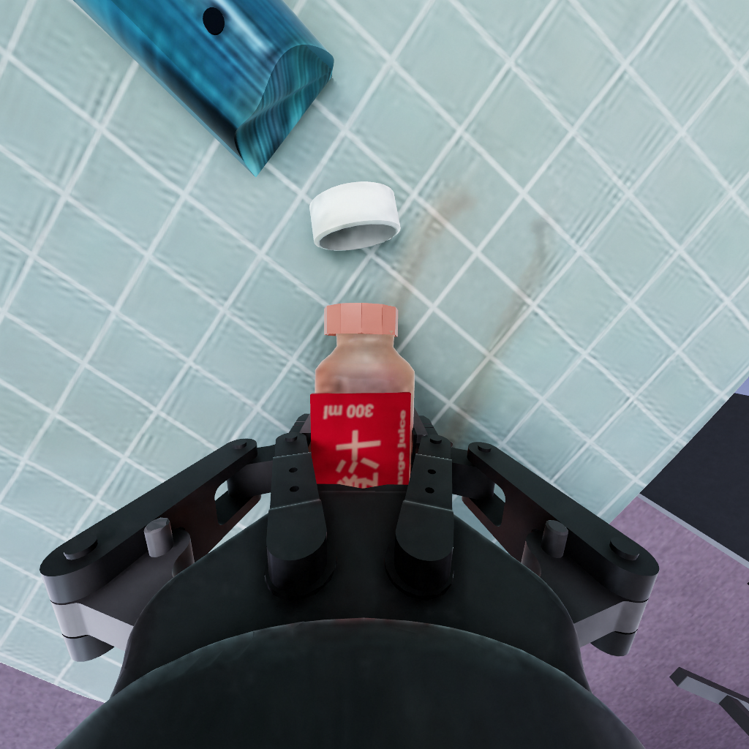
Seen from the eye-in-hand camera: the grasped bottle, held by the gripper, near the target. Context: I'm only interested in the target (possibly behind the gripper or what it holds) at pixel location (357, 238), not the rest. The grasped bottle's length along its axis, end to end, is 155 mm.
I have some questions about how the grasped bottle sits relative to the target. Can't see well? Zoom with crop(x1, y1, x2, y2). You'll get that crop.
crop(130, 180, 530, 580)
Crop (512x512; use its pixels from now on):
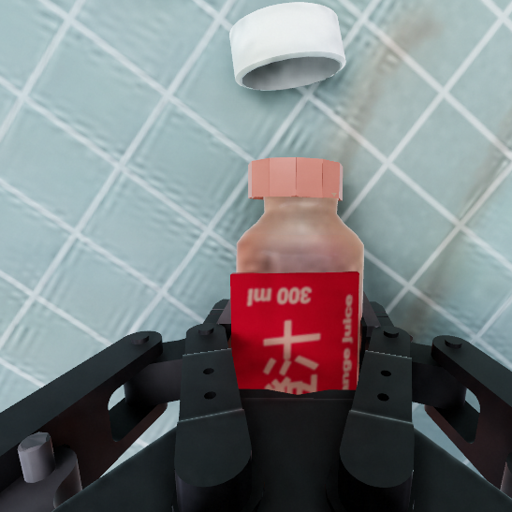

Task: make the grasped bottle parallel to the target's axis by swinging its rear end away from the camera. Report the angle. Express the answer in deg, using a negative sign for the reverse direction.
7

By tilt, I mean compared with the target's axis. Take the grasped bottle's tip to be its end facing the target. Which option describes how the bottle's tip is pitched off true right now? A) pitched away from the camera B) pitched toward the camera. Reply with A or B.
A

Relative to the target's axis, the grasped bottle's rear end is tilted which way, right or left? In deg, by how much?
left, 10 degrees

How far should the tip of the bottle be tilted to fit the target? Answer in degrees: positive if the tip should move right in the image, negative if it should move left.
-10°

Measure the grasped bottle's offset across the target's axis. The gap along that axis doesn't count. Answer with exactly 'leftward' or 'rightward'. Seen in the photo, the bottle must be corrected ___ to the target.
rightward

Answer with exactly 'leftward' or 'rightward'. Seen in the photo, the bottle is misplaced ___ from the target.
leftward

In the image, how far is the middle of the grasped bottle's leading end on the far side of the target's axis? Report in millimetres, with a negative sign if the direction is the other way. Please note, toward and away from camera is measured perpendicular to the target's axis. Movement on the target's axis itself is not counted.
-5.2

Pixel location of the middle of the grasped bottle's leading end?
(295, 165)

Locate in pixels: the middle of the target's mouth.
(291, 75)

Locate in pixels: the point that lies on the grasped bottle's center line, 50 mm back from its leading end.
(294, 293)

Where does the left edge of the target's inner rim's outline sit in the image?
(242, 83)

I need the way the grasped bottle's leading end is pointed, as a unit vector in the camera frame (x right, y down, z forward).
[0.02, -1.00, -0.09]

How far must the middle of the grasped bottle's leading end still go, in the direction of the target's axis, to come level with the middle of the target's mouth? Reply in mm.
33.4 mm

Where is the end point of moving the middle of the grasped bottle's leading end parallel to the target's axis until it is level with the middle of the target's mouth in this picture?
(280, 72)
